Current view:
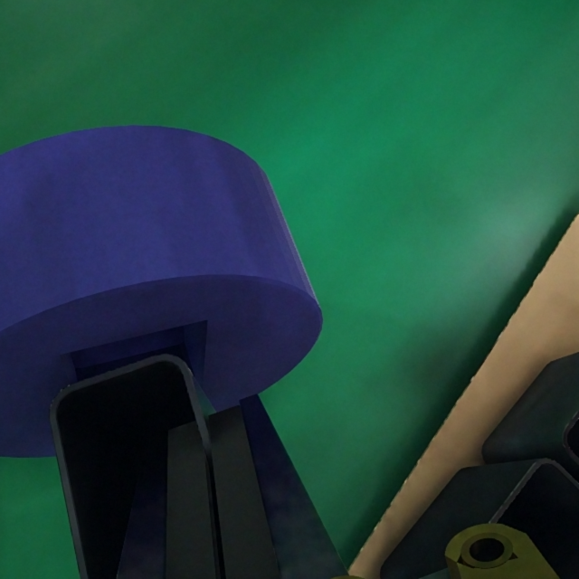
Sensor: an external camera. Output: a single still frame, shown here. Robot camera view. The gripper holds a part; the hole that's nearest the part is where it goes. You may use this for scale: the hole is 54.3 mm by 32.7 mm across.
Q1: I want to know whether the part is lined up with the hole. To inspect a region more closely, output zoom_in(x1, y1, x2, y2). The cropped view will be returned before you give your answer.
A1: zoom_in(0, 249, 330, 579)
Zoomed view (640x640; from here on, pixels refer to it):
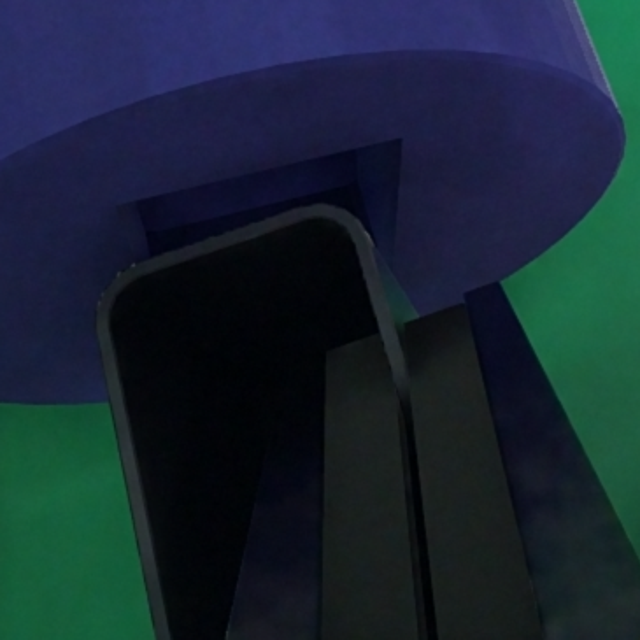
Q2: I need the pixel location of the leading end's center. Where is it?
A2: [280, 296]
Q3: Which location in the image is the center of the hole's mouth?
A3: [274, 259]
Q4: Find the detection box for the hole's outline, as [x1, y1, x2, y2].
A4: [114, 137, 402, 357]
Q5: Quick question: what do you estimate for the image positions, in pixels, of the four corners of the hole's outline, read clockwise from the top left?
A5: [114, 205], [402, 137], [390, 298], [171, 357]
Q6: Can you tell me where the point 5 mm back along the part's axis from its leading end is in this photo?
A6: [289, 332]
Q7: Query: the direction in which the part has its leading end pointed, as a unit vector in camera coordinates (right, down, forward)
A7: [-0.32, -0.85, 0.41]
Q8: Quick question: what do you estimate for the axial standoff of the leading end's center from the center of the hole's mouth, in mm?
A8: 6
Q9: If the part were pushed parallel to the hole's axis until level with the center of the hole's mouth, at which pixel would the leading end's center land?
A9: [268, 251]
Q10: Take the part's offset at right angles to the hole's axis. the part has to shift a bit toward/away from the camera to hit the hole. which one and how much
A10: away, 3 mm
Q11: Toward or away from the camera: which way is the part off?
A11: Toward the camera
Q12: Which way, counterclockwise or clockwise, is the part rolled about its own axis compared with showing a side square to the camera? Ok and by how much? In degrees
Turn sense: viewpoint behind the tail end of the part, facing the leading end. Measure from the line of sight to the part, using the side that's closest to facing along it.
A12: 9.9° counterclockwise
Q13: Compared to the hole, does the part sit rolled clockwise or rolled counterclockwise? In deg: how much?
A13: 12.3° counterclockwise
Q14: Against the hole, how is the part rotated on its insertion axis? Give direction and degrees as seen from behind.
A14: Anticlockwise 12.3°
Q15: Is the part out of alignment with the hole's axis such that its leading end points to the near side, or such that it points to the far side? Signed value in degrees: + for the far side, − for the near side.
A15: -0.9
